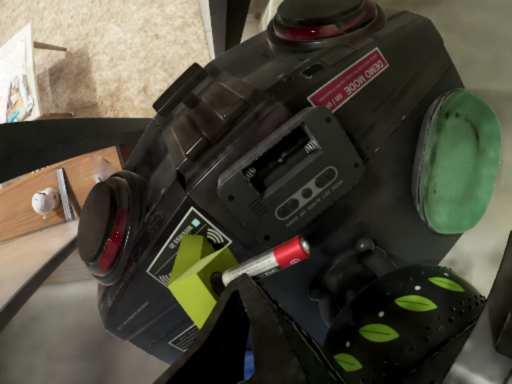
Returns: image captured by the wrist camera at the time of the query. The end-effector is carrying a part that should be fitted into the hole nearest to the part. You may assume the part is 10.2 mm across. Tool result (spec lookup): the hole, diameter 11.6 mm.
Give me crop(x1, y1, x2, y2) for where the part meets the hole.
crop(180, 240, 280, 340)
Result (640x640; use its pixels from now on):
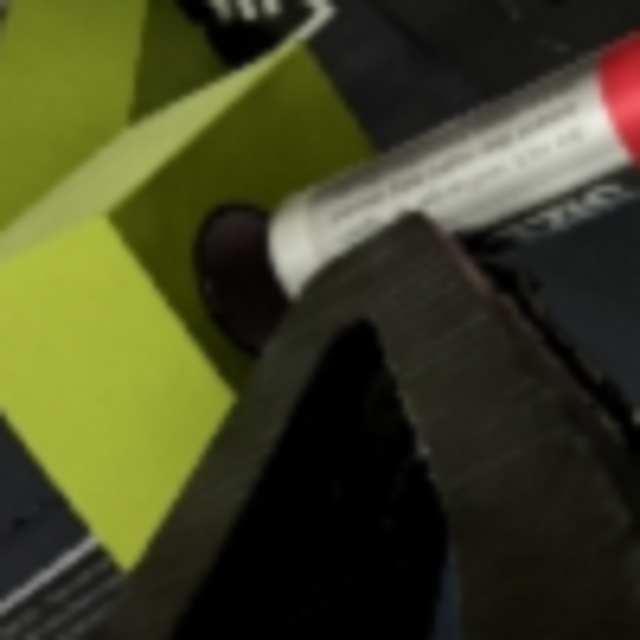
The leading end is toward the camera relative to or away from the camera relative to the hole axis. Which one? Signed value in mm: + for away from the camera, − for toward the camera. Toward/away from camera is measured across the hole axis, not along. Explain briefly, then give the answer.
Leading end at [311, 259], hole at [256, 281]
Gap along the axis ≈ 3.5 mm
Pushed straight in, it lands at [279, 272]
Its miss has a component of 24.5 px away from the camera
Scale that way ≈ 8.25 px/mm
Offset = 24.5 / 8.25 = 3.0 mm
So: 3.0
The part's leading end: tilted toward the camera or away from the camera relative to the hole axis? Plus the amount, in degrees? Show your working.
If it were straight, the part would be seen about 51° from end-on
It's seen about 53° from end-on
Its back end leans 53 - 51 = 2° away from the camera, so its leading end points toward the camera
So: Toward, 2 degrees
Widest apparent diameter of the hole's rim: 148 px
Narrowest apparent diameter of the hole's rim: 97 px
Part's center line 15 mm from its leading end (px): [462, 194]
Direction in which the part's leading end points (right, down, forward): [-0.79, 0.50, 0.36]
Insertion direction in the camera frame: [-0.77, 0.50, 0.40]
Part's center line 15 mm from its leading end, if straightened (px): [459, 196]
